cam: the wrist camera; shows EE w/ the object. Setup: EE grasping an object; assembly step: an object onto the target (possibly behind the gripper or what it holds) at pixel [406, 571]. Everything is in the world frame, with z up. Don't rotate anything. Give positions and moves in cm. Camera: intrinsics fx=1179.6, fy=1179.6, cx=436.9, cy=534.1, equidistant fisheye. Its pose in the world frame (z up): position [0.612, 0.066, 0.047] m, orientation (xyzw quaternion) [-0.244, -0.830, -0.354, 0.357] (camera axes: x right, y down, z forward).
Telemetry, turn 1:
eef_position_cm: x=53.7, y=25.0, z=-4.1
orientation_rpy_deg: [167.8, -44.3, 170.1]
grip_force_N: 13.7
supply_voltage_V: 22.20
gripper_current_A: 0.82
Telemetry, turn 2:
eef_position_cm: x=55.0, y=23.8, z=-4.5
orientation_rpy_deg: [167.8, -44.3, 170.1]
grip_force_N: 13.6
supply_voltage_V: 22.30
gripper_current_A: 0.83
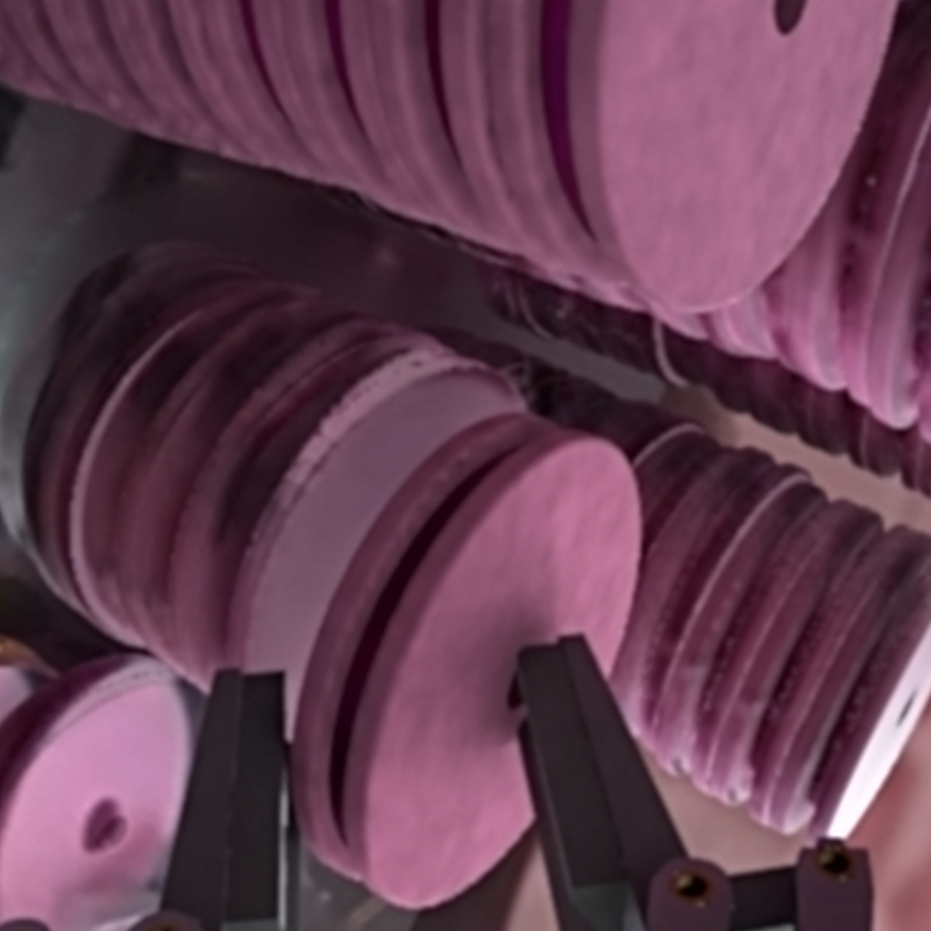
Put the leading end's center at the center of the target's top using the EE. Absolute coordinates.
x=53.5, y=24.9, z=-7.0

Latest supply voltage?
22.30 V

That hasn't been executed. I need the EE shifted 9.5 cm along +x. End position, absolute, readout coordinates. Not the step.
x=64.5, y=23.8, z=-4.5

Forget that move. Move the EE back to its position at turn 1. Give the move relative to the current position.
x=-1.3, y=1.2, z=0.4
